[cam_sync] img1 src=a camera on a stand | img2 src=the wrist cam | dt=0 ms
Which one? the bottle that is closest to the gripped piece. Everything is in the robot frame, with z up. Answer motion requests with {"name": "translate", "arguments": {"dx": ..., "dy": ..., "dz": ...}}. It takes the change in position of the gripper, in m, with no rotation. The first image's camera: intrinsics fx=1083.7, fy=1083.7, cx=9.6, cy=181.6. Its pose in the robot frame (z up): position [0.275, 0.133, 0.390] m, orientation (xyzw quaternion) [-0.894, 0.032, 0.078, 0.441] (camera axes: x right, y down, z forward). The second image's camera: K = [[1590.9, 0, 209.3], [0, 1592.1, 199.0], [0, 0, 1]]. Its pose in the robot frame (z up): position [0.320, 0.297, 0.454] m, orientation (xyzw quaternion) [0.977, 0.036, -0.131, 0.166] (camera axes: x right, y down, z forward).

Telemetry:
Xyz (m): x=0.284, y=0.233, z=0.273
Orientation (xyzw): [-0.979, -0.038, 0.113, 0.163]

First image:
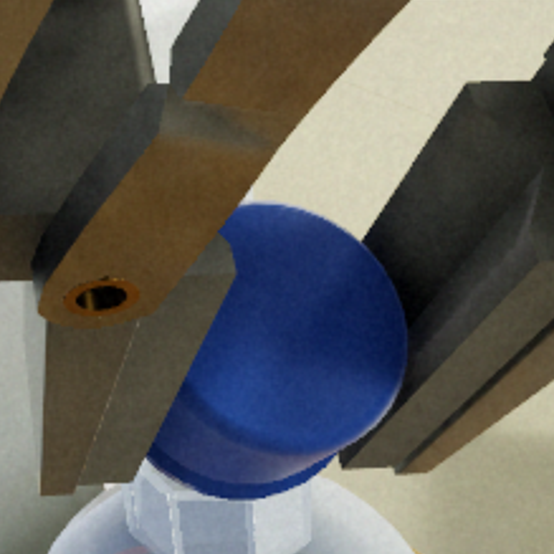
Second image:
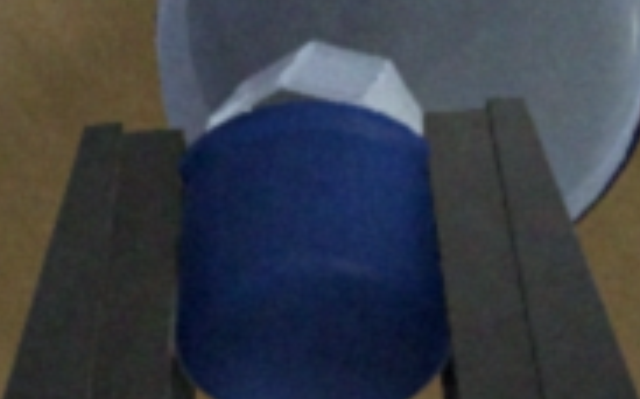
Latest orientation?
[-0.979, -0.038, 0.113, 0.163]
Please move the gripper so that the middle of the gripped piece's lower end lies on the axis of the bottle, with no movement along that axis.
{"name": "translate", "arguments": {"dx": -0.003, "dy": -0.001, "dz": 0.000}}
